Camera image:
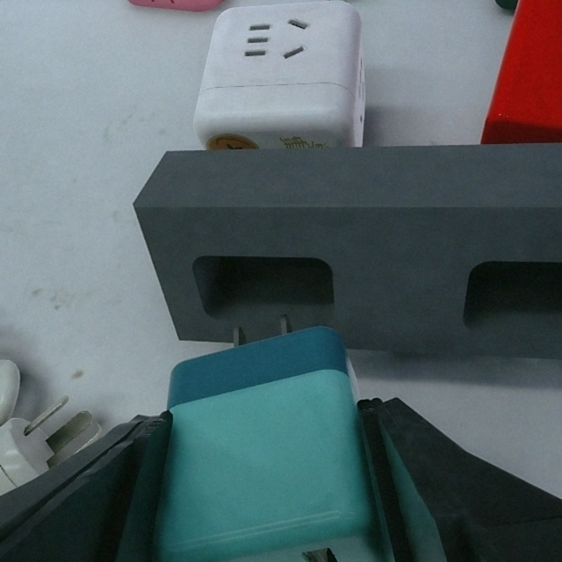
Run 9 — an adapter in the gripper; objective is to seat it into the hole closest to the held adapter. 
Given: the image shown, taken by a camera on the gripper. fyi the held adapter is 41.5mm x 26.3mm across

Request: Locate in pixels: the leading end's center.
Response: [262, 324]
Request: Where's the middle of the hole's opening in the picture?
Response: [264, 291]
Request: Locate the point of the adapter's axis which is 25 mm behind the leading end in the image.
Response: [266, 403]
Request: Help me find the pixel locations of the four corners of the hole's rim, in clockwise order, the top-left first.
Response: [188, 255], [331, 258], [335, 325], [206, 320]
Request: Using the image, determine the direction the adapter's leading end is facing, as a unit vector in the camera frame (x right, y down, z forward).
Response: [-0.06, -0.67, 0.74]
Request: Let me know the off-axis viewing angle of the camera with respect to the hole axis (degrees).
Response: 45
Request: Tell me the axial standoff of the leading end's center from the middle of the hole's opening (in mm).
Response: 22.0
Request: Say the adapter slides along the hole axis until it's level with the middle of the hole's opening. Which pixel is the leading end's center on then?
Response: [277, 270]
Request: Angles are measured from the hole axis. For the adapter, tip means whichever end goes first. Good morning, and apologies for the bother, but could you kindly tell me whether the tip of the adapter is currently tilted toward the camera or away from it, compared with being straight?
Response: Away
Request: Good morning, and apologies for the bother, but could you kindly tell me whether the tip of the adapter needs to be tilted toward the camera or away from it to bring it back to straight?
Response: Toward
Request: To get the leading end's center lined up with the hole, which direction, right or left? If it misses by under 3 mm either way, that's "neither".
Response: neither
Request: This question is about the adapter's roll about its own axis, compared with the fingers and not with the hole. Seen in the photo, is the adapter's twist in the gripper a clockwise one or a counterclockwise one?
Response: It's a counterclockwise twist.
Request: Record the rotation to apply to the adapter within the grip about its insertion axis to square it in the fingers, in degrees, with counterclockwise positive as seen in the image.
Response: -10°
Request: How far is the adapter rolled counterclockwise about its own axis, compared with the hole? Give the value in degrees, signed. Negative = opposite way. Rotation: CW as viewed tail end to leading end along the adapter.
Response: +11
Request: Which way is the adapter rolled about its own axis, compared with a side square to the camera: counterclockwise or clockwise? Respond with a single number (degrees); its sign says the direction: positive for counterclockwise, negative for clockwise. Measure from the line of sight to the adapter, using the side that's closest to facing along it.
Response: +17
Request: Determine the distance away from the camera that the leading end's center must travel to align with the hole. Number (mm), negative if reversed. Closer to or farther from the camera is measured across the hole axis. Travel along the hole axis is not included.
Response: +9.7
